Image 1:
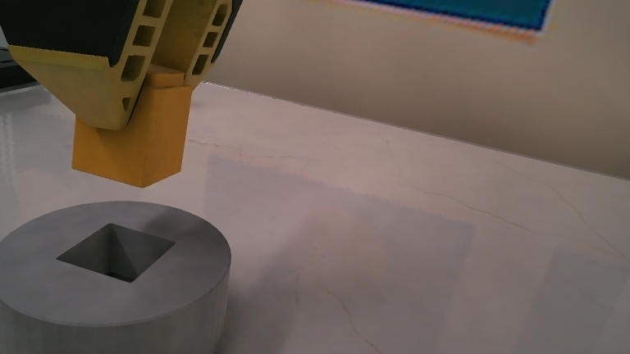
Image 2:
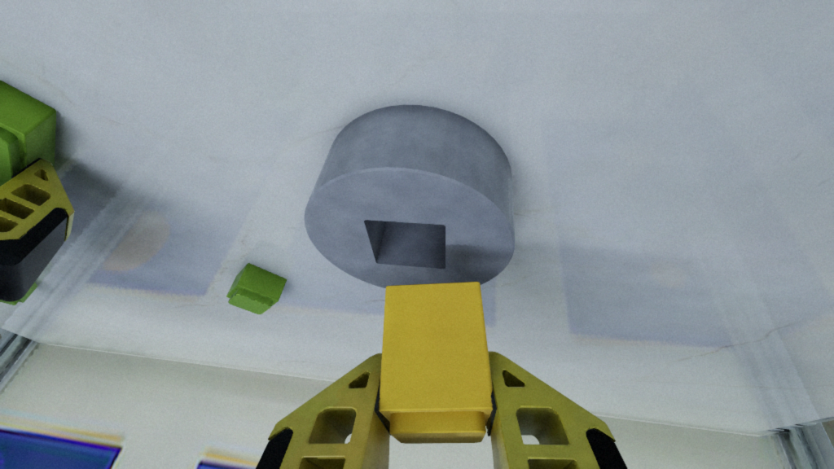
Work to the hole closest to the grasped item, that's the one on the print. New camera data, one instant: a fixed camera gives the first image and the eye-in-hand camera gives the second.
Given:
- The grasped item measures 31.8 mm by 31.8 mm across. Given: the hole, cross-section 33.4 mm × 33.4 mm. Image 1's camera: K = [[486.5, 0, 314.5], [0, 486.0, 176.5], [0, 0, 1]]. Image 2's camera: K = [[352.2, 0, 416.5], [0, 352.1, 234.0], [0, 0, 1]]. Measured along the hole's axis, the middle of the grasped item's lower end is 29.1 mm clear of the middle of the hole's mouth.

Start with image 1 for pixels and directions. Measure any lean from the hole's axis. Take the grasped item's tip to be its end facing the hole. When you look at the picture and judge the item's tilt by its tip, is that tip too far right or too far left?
The tip is too far left.
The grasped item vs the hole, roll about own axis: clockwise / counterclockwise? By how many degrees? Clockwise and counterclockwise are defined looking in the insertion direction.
2° counterclockwise
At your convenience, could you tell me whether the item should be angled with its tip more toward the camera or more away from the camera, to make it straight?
Away
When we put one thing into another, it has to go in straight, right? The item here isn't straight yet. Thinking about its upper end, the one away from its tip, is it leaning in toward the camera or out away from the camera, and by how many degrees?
Out away from the camera, 6 degrees.
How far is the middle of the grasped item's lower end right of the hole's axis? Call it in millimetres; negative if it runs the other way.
3.4
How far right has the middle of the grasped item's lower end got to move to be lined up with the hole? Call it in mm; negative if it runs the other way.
-3.4
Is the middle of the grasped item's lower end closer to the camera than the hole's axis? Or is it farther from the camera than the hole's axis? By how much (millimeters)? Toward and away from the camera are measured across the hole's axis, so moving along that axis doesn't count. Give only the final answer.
16.0 mm farther
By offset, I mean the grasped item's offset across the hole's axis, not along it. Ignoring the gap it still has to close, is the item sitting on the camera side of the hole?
No
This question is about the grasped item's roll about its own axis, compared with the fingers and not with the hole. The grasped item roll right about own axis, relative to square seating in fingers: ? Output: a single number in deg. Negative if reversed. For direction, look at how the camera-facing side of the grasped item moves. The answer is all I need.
1
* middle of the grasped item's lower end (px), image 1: (129, 169)
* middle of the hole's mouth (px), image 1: (119, 250)
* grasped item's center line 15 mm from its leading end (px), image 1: (133, 135)
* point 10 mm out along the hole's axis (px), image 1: (119, 229)
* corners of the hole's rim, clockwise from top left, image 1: (54, 258), (109, 222), (177, 242), (131, 283)
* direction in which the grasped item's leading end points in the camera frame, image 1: [-0.21, 0.94, 0.26]
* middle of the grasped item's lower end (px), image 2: (434, 303)
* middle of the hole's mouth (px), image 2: (407, 246)
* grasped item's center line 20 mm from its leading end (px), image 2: (436, 358)
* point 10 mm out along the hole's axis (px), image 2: (404, 265)
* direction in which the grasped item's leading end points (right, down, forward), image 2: [0.00, -0.81, 0.59]
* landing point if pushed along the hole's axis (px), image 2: (441, 240)
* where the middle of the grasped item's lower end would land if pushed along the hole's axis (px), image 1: (128, 230)
